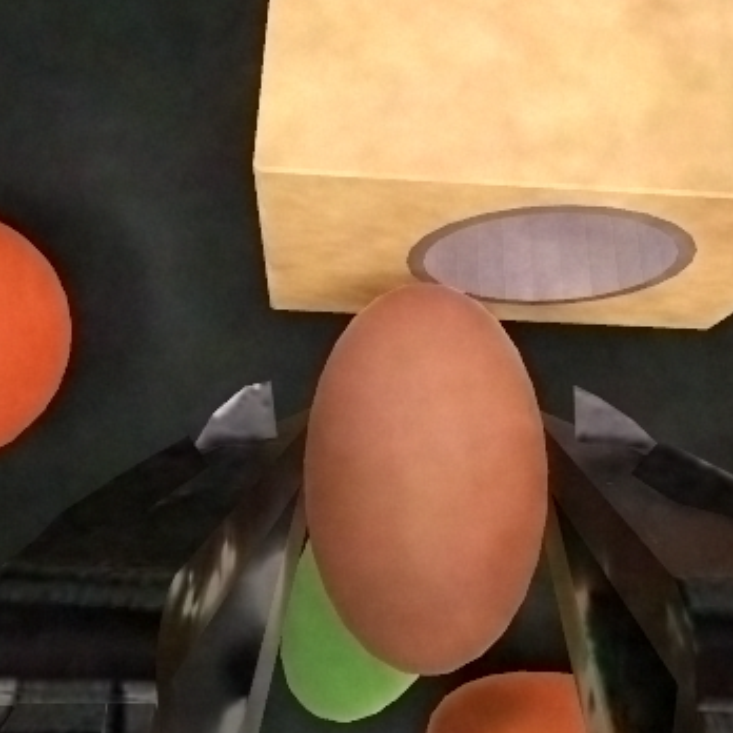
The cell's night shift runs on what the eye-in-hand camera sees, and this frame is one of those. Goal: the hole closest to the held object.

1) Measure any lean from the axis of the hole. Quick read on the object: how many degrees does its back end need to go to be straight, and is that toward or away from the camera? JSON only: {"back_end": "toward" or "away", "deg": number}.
{"back_end": "toward", "deg": 7}

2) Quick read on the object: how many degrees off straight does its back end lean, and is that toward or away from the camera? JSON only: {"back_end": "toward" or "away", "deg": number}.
{"back_end": "away", "deg": 7}

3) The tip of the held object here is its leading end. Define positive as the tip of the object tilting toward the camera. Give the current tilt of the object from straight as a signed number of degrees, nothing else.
7

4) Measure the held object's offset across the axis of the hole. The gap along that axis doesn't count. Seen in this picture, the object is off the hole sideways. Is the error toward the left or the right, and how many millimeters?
Toward the left, 22 mm

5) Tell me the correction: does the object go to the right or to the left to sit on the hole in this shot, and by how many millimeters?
To the right, 22 millimeters
